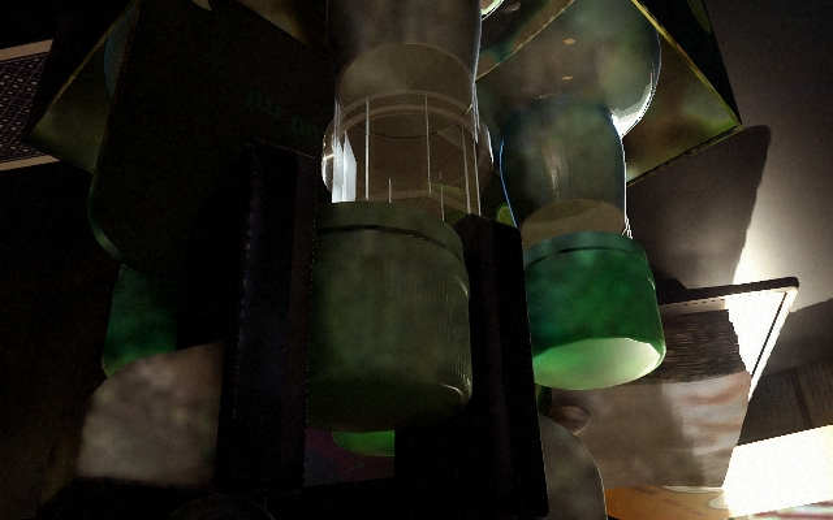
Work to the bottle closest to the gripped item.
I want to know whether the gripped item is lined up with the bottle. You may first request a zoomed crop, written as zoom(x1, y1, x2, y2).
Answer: zoom(80, 0, 560, 480)
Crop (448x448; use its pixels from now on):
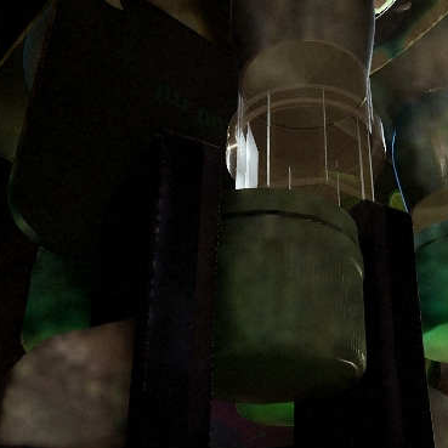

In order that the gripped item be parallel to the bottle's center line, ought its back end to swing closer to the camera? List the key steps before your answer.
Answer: If it were straight, the gripped item would be seen about 58° from end-on
It's seen about 62° from end-on
Its back end leans 62 - 58 = 4° farther from the camera, so its leading end points closer to the camera
=> yes

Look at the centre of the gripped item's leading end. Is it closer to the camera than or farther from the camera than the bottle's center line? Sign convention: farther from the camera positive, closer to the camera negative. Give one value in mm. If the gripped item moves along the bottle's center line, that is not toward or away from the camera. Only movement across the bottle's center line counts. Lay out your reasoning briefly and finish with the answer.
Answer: Leading end at (265, 235), bottle at (307, 219)
Gap along the axis ≈ 4.9 mm
Pushed straight on, it lands at (265, 205)
Its miss has a component of 13.9 px closer to the camera
Scale that way ≈ 3.95 px/mm
Offset = 13.9 / 3.95 = 3.5 mm
=> -3.5

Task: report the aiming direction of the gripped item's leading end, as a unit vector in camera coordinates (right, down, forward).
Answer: [-0.03, -0.89, 0.46]

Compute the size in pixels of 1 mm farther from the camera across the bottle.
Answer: 3.8

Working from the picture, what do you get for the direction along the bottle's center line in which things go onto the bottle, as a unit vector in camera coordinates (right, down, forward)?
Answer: [-0.03, -0.85, 0.52]

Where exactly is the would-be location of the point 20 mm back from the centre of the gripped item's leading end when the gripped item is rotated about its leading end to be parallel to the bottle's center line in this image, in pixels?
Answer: (263, 375)
